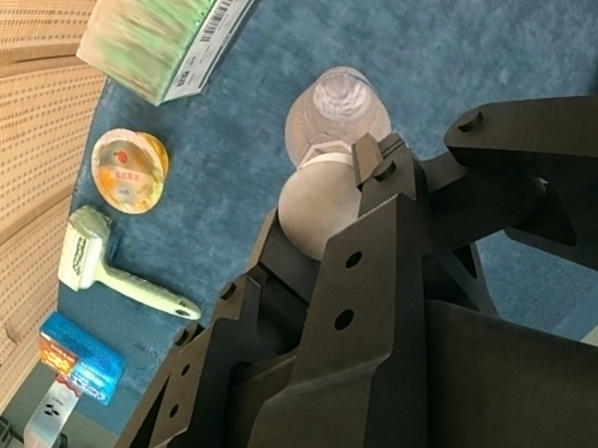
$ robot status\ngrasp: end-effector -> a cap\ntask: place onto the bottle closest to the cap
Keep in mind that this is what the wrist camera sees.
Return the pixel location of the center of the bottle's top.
(333, 174)
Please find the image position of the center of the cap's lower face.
(336, 200)
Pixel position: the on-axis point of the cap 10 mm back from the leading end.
(331, 210)
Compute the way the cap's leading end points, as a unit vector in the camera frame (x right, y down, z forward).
[0.11, -0.31, 0.94]
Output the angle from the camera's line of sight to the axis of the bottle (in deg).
20
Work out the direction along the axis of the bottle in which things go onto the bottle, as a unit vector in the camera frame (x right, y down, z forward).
[0.01, -0.43, 0.90]
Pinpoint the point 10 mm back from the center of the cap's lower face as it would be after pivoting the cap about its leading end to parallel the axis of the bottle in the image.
(335, 214)
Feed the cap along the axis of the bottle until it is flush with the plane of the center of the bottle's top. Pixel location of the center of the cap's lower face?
(337, 186)
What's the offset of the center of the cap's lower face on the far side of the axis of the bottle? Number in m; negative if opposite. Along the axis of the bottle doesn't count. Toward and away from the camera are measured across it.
+0.0039
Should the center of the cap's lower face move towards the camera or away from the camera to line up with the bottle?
Towards
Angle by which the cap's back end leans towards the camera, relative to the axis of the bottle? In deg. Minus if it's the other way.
+6
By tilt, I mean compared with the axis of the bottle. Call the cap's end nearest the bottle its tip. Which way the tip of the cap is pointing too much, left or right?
It points too much to the right.
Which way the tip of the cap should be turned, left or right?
It should be turned to the left.
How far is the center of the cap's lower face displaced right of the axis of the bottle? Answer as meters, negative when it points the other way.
+0.0019
